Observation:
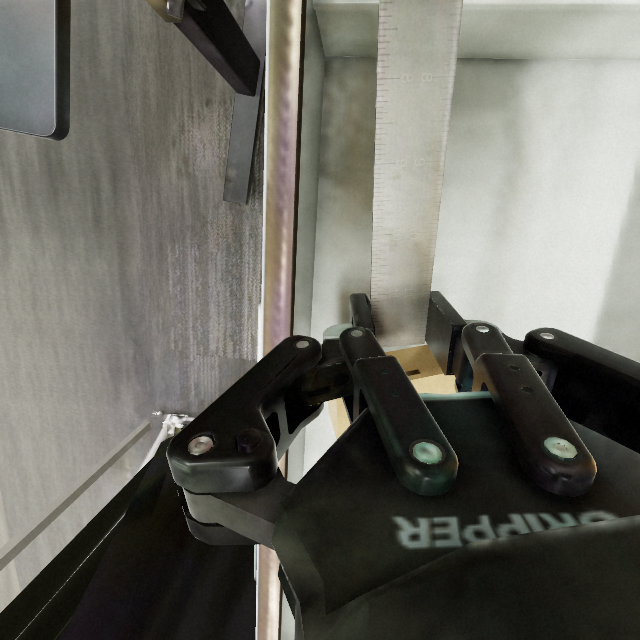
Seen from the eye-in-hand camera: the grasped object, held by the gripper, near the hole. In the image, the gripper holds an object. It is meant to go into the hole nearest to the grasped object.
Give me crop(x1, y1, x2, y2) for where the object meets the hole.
crop(170, 90, 540, 460)
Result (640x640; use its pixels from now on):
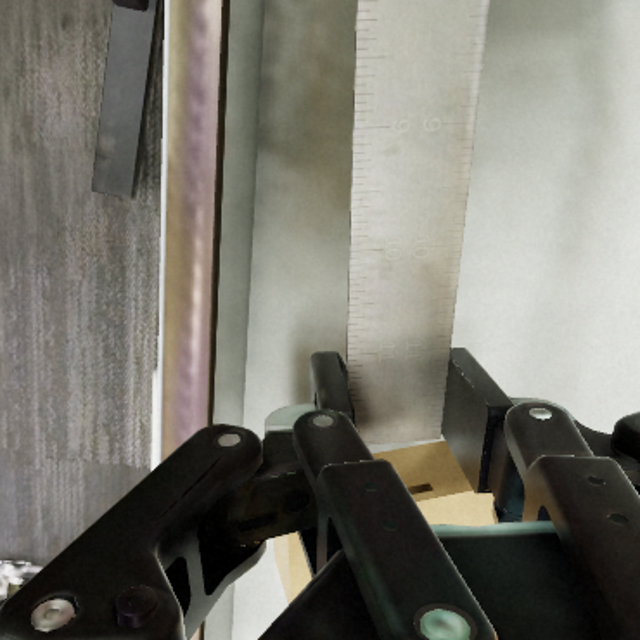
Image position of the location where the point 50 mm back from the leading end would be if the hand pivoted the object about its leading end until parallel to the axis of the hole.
[406, 264]
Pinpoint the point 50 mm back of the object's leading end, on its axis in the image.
[405, 254]
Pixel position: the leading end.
[392, 442]
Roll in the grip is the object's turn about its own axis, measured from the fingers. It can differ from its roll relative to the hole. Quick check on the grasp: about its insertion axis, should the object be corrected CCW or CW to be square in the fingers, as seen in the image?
CW
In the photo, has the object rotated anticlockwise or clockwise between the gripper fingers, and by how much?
It has rotated 5° anticlockwise between the fingers.
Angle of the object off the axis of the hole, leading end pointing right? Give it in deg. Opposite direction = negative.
1
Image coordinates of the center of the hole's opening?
[388, 495]
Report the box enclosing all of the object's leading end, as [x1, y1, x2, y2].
[343, 437, 440, 447]
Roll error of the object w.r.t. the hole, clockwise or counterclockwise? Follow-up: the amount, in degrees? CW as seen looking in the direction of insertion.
clockwise, 6 degrees
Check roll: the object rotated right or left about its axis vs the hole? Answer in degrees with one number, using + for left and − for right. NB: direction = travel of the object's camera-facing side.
6
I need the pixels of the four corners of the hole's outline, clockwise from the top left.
[342, 499], [429, 482], [434, 490], [345, 507]
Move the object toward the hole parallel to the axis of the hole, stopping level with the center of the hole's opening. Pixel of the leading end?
[385, 520]
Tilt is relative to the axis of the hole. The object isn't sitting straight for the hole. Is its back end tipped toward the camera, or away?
Away
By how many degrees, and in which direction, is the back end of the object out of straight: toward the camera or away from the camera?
8°, away from the camera
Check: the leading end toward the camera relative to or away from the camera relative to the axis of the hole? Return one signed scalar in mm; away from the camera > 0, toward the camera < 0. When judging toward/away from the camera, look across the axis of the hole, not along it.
-10.8
